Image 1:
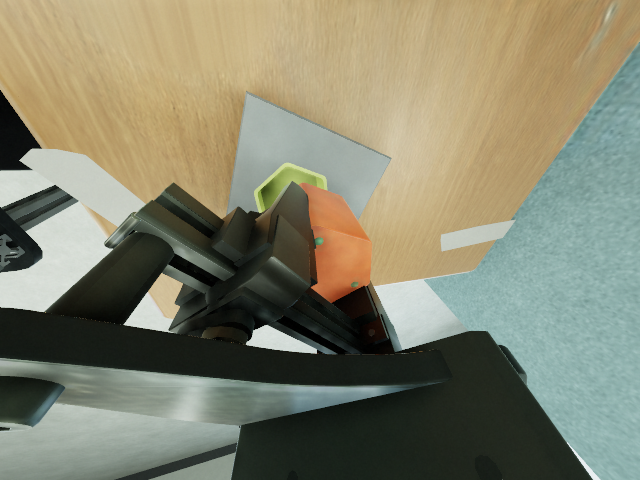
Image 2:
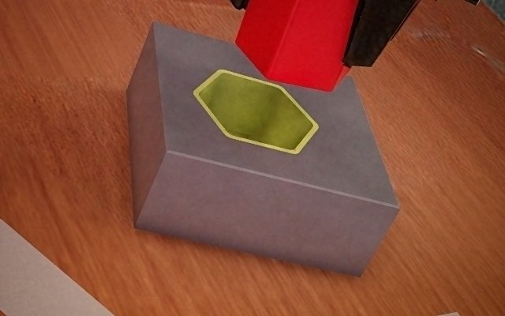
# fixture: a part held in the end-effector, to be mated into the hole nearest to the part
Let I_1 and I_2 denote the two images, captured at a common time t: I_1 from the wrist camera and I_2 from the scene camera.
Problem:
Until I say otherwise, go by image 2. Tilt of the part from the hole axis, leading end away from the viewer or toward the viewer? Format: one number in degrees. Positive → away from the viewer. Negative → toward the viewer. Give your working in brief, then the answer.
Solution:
Leading end at [292, 55]
20 mm back along its center line: [311, 6]
If it were straight, that would be at [314, 7]
The difference has a component of 1.0 px toward the viewer
At about 1.18 px/mm, that's 1.0 / 1.18 = 0.8 mm
Its back end leans asin(0.8 / 20) = 2° that way, so its leading end points away from the viewer
Answer: 2
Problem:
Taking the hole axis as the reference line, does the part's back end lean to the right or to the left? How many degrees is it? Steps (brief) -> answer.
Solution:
Leading end at [292, 55]
20 mm back along its center line: [311, 6]
If it were straight, that would be at [314, 7]
The difference has a component of 3.8 px to the left
At about 2.95 px/mm, that's 3.8 / 2.95 = 1.3 mm
Its back end leans asin(1.3 / 20) = 4° that way, so its leading end points to the right
Answer: 4 degrees left
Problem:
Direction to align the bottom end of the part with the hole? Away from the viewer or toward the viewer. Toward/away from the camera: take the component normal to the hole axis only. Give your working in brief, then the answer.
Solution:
Image 2: leading end at [292, 55], hole at [255, 110]
Image 1: leading end at [307, 222], hole at [293, 203]
Let g be the gap along the axis, d the offset away from image 2's camera, and s the offset to the right in image 2
s ≈ 3.5 mm
In image 2 it looks 22.6 mm out along the axis: 0.87 g + 0.49 d = 22.6
In image 1 it looks 4.5 mm across the axis (right is positive): 0.8 d + 0.59 s = 4.5
Solving: g = 24.3 mm, d = 3.0 mm
Answer: Toward
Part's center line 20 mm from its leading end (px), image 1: [312, 244]
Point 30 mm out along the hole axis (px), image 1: [300, 229]
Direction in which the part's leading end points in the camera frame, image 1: [-0.16, -0.57, 0.80]
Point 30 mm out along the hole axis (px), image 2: [287, 41]
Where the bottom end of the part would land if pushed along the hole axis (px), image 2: [266, 110]
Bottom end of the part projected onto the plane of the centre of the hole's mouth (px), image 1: [300, 203]
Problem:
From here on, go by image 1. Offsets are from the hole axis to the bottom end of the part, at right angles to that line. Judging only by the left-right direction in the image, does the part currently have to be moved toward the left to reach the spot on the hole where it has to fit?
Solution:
Yes
